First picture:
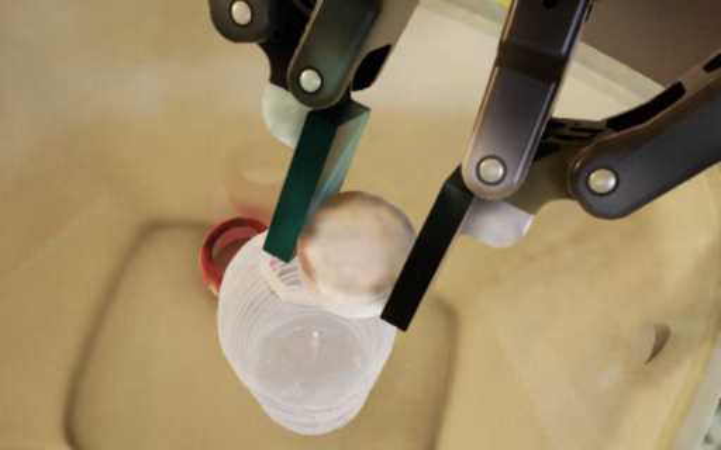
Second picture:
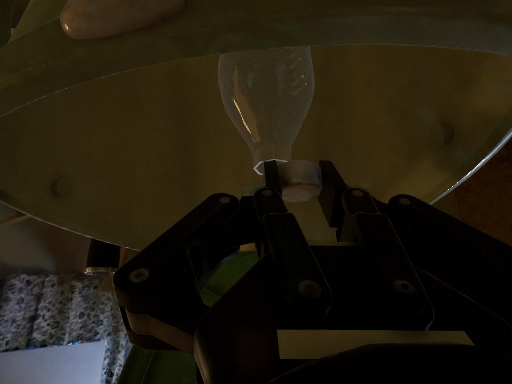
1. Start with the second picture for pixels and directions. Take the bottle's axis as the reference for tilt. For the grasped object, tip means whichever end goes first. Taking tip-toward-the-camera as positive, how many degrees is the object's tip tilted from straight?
-4 degrees
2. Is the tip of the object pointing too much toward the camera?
No
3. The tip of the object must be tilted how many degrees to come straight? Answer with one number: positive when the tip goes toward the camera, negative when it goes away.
+4°
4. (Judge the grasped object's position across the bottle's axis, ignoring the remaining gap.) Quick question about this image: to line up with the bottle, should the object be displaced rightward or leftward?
It should be displaced leftward.
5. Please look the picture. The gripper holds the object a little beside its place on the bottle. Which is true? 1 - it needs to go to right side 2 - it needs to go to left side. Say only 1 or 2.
2
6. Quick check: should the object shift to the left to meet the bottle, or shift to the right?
It should shift to the left.
